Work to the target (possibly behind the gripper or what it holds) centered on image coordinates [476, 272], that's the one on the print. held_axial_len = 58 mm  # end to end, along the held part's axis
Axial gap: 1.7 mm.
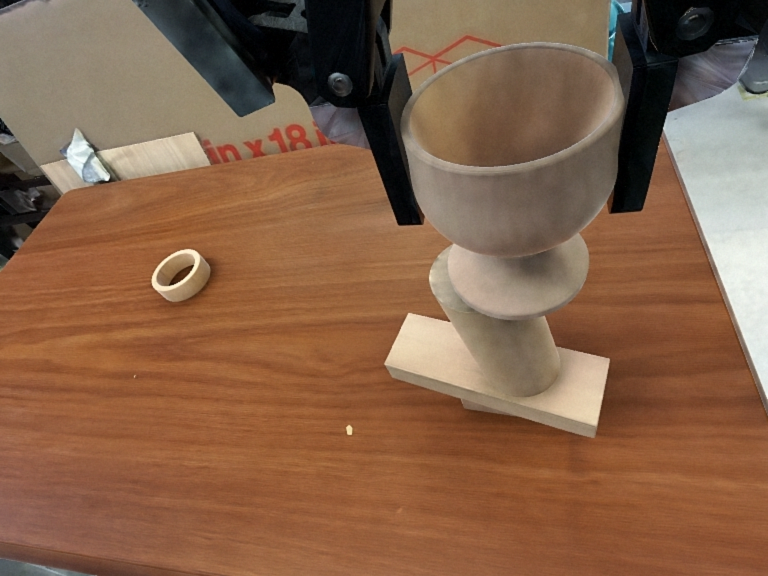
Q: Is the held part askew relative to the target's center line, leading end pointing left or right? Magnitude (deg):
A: Left, 1°

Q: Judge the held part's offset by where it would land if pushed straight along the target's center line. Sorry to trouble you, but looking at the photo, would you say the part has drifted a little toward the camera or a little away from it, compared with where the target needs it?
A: toward

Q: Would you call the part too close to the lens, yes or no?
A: Yes

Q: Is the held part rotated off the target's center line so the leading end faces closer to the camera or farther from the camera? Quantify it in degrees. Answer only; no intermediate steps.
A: Farther, 1°

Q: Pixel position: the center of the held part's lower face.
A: [515, 266]

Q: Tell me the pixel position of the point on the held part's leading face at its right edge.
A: [585, 256]

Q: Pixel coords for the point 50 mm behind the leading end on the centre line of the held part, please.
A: [507, 129]

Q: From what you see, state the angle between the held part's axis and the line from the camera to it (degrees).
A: 38°

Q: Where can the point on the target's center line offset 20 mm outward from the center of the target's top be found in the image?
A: [468, 229]

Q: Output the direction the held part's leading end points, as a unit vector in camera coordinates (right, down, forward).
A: [0.26, 0.58, 0.77]

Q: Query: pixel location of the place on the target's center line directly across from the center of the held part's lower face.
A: [475, 268]

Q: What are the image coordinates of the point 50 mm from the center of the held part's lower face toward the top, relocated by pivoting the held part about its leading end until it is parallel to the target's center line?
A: [502, 127]

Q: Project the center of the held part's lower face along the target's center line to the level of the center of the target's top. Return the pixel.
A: [515, 269]
